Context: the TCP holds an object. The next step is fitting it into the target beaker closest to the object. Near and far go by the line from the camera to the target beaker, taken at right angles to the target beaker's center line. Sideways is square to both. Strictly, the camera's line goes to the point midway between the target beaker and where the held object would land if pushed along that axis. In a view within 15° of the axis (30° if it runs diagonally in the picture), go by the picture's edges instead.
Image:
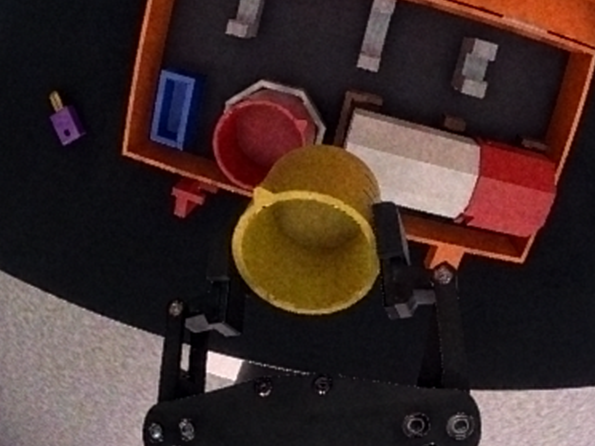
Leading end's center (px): (321,199)
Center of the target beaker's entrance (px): (258,147)
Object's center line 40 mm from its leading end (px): (306,253)
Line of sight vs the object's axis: 27 deg
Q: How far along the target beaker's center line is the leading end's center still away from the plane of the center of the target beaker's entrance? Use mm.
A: Can't tell exactly at this size: roughly 57 to 83 mm. A closer look would settle it.
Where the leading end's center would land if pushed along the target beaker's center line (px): (333,150)
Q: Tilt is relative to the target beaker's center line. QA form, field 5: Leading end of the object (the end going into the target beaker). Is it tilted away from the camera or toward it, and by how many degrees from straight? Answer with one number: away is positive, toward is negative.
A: -4°
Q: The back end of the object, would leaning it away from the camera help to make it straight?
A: No
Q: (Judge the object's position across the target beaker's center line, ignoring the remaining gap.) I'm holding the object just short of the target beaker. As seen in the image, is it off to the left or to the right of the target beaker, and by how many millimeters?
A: To the right, 38.3 mm
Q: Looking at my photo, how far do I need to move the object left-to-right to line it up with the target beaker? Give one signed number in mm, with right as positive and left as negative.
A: -38.3 mm
